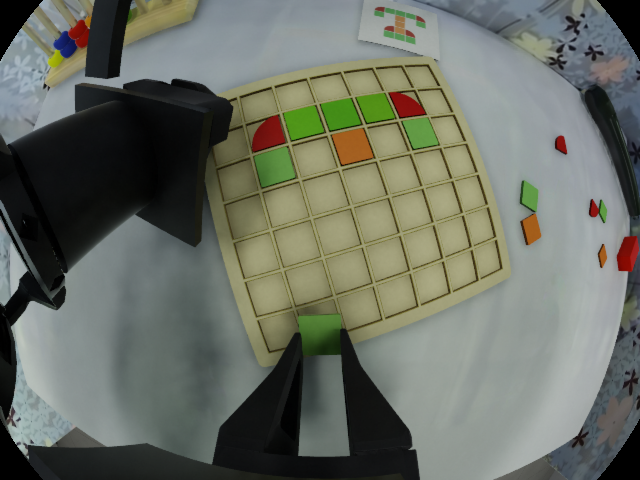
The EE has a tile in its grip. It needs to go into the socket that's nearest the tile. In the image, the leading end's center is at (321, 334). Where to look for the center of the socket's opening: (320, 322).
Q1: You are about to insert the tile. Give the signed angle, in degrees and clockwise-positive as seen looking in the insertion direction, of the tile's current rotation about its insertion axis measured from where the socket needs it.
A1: +12.2°
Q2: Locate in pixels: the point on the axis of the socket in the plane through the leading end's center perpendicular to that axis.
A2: (322, 334)
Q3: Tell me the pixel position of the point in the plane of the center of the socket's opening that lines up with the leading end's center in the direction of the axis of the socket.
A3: (319, 321)
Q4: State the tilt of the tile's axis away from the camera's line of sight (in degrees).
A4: 17.4 degrees
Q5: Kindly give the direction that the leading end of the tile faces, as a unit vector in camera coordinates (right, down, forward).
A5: [0.14, 0.10, 0.99]
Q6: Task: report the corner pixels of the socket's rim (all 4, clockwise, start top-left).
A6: (296, 310), (333, 299), (343, 332), (307, 343)
